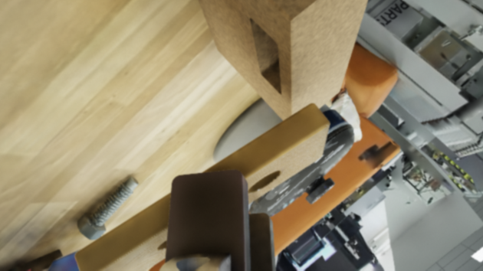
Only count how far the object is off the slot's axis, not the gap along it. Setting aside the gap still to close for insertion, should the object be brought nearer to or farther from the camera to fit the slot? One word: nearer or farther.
farther
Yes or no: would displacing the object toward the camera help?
No
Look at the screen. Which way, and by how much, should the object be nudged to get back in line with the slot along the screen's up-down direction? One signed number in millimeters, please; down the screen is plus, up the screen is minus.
-32 mm
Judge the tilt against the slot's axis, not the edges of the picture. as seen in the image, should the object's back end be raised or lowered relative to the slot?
it should be lowered.
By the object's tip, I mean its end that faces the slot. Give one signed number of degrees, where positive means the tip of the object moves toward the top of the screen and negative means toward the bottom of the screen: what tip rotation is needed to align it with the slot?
7
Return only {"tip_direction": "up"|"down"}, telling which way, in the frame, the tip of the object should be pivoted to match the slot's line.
{"tip_direction": "up"}
